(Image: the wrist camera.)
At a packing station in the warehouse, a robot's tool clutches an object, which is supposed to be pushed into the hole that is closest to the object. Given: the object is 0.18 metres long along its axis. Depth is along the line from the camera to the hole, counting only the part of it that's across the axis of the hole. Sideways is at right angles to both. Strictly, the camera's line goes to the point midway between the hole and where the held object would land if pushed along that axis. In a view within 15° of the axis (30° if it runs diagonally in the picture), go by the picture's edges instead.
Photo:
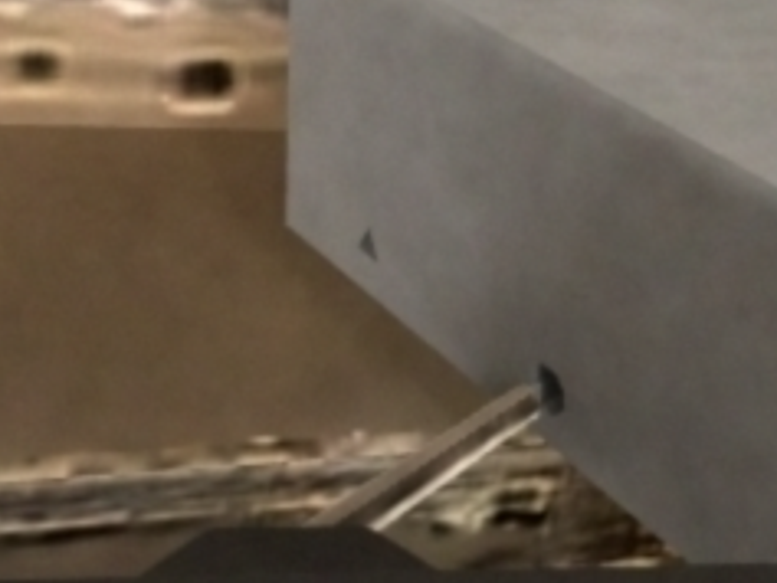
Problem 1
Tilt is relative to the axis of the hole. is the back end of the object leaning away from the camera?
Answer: no

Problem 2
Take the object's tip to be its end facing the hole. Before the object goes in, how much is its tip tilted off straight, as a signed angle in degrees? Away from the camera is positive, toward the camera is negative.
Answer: +7°

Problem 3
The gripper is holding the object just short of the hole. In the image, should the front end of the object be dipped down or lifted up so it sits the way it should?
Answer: down

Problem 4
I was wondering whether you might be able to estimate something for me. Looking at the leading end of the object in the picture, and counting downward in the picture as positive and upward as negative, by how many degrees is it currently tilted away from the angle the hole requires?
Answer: -5°
